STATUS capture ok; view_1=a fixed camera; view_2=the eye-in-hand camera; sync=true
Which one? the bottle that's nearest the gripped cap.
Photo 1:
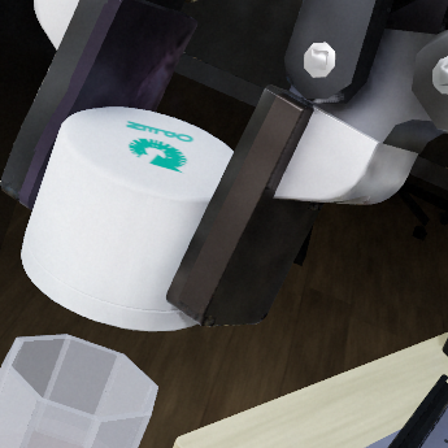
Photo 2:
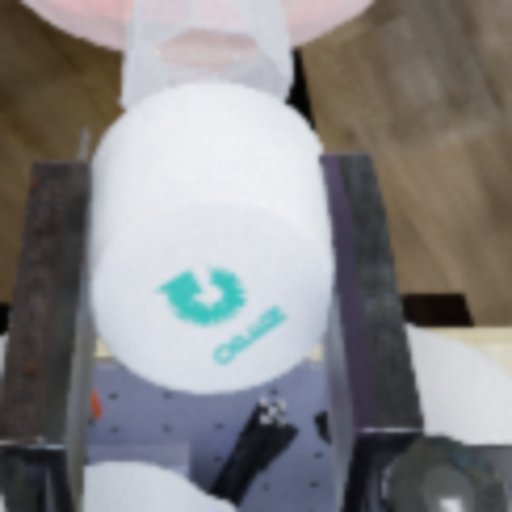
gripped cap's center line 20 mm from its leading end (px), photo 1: (153,168)
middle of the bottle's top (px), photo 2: (207,89)
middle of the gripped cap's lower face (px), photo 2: (209,183)
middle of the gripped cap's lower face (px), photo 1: (123,273)
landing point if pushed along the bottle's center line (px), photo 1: (84,376)

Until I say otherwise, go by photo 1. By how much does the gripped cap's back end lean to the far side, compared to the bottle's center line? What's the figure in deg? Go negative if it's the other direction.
-7
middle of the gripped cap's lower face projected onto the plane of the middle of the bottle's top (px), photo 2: (205,89)

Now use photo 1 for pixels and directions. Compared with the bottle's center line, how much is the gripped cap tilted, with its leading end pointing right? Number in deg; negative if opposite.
5

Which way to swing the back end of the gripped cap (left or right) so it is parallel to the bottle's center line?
right
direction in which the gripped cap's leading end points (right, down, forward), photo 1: [-0.34, 0.82, 0.46]
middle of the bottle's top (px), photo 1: (82,375)
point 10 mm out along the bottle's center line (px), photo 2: (209,132)
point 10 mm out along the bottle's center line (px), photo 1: (101,326)
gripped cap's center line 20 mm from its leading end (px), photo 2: (212,283)
